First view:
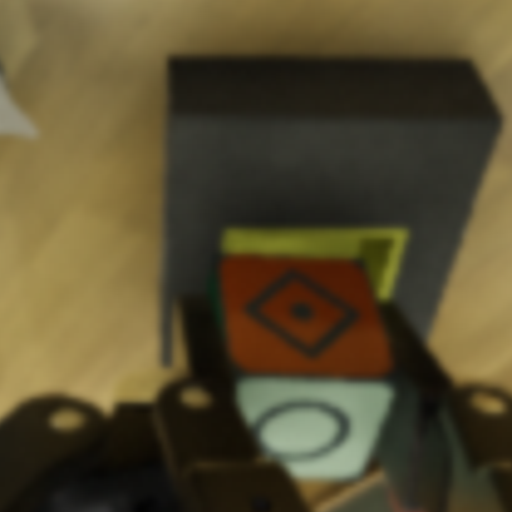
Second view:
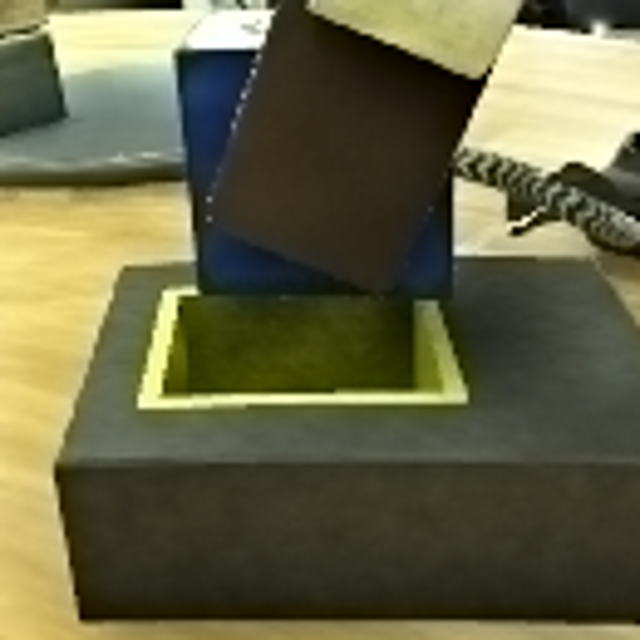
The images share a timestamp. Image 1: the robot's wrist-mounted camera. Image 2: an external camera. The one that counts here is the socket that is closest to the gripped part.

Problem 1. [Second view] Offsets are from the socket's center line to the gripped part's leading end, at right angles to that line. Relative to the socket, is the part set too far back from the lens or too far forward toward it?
Too far back from the lens, 7.7 mm.
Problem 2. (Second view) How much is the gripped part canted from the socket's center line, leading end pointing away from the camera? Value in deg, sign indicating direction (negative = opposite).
1.0
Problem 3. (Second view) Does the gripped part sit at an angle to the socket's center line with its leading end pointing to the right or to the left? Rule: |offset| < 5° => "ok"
ok
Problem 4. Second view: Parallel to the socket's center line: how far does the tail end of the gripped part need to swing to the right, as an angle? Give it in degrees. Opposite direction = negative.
-1.2
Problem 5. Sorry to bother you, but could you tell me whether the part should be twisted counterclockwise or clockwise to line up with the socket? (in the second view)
Counterclockwise
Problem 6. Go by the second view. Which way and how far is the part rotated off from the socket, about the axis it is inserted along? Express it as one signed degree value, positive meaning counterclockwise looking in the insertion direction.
-3.9°
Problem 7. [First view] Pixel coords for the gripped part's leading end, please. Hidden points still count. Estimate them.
(275, 307)
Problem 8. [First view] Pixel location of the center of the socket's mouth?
(304, 292)
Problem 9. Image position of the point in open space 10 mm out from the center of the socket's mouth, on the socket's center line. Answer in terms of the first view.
(311, 329)
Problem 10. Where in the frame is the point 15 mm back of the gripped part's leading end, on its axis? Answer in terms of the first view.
(287, 367)
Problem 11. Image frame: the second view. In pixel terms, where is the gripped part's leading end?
(327, 253)
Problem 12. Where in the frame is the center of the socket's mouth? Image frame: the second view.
(299, 336)
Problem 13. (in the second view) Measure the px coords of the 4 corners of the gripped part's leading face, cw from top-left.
(223, 217), (437, 220), (452, 302), (198, 296)
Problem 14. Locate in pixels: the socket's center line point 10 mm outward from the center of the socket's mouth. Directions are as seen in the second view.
(294, 260)
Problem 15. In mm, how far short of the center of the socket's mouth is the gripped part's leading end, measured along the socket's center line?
8.0 mm
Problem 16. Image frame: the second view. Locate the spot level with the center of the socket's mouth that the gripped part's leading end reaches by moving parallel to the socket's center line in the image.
(331, 312)
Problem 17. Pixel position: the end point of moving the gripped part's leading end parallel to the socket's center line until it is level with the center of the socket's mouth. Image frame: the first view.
(270, 278)
